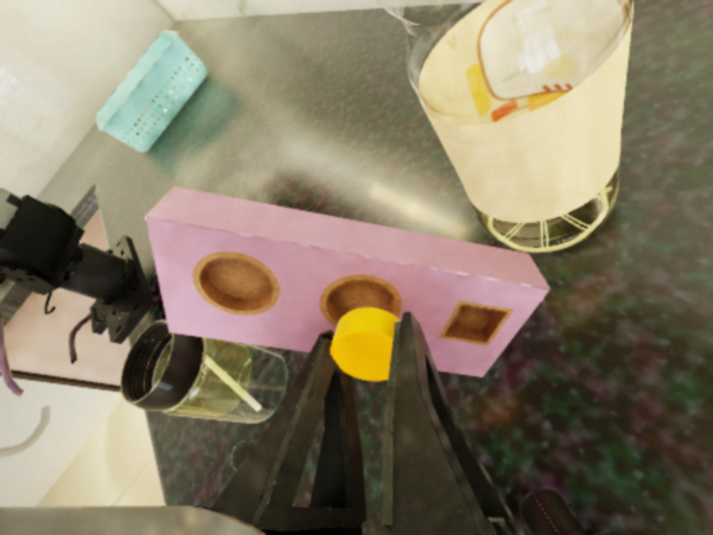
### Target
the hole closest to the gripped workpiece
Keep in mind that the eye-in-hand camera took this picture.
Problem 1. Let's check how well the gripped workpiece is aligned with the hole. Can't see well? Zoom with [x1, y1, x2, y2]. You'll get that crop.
[280, 250, 430, 400]
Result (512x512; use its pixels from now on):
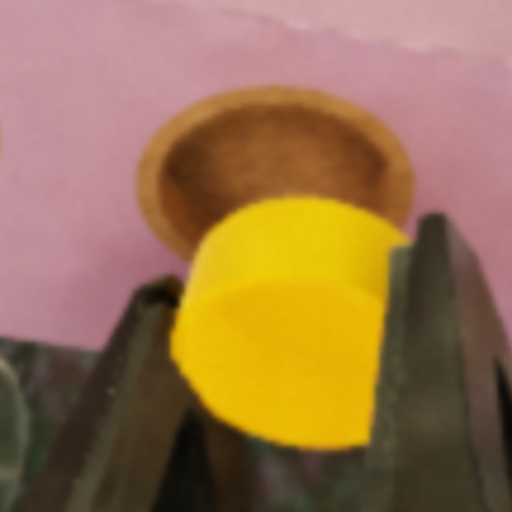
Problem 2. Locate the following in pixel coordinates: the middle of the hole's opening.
[274, 192]
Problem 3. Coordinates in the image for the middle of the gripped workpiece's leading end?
[314, 281]
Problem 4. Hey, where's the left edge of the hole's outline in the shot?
[157, 192]
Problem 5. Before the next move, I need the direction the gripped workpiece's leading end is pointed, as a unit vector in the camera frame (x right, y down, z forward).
[0.16, -0.59, 0.79]
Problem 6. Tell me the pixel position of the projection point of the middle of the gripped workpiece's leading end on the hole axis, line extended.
[273, 292]
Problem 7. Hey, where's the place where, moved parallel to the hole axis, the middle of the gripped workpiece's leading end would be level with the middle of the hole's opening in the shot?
[312, 182]
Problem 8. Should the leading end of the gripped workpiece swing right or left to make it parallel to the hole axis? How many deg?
left, 8°
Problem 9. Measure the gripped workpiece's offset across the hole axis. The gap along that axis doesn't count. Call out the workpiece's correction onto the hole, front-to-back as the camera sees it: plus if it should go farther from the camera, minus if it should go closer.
+2 mm
